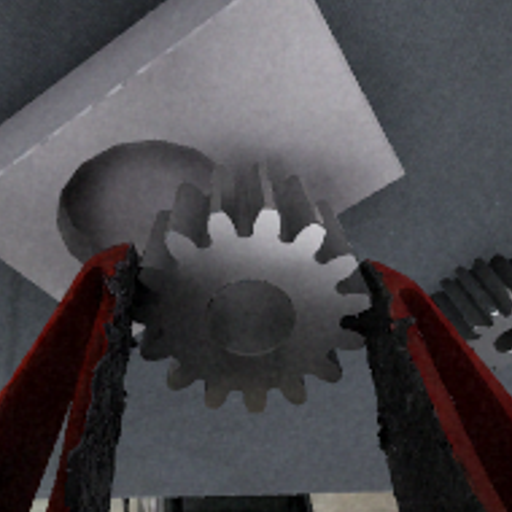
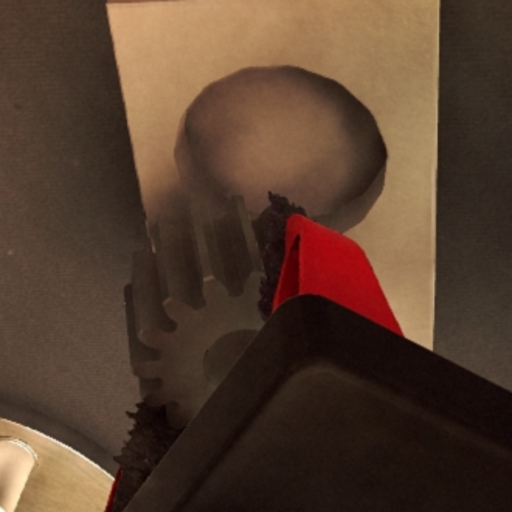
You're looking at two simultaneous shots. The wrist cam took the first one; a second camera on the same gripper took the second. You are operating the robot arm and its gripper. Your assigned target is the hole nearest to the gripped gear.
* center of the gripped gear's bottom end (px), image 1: (244, 252)
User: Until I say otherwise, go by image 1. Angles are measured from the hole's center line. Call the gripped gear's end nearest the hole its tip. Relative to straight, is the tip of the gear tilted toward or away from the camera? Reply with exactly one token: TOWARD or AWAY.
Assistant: AWAY
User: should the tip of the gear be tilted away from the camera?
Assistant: no
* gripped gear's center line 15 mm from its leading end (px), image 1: (247, 288)
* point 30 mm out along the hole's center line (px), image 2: (256, 248)
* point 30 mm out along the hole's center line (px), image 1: (157, 310)
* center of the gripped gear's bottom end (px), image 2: (226, 281)
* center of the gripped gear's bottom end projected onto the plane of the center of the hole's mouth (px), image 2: (240, 231)
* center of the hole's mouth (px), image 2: (278, 162)
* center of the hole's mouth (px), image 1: (149, 219)
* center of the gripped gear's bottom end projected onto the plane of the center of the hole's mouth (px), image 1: (230, 205)
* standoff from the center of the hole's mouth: 17.8 mm
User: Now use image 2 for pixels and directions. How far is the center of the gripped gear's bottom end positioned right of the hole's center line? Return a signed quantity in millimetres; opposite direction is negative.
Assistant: -4.1
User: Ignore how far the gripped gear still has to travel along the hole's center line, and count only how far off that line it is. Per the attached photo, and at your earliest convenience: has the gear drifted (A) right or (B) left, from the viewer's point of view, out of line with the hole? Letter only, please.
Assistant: B
